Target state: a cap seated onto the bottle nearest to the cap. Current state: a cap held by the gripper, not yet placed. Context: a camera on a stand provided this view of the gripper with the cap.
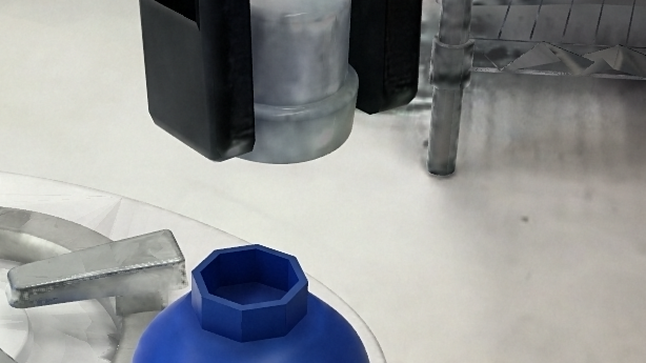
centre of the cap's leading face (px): (271, 120)
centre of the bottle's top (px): (249, 275)
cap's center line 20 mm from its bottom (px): (284, 5)
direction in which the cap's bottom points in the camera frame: [-0.02, 0.76, 0.65]
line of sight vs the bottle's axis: 56 degrees
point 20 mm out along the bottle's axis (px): (250, 172)
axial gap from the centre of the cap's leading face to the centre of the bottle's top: 32 mm
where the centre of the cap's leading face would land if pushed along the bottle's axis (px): (268, 291)
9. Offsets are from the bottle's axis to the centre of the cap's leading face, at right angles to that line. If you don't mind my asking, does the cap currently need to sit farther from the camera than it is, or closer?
farther
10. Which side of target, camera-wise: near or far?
Near.
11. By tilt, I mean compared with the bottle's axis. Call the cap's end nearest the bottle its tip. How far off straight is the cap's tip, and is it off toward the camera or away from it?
5°, away from the camera
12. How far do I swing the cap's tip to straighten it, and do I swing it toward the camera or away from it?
5°, toward the camera
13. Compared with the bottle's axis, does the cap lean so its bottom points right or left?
left
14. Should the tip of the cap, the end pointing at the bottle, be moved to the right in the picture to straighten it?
Yes
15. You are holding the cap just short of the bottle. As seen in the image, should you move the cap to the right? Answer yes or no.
No
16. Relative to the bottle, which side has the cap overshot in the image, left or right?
Right
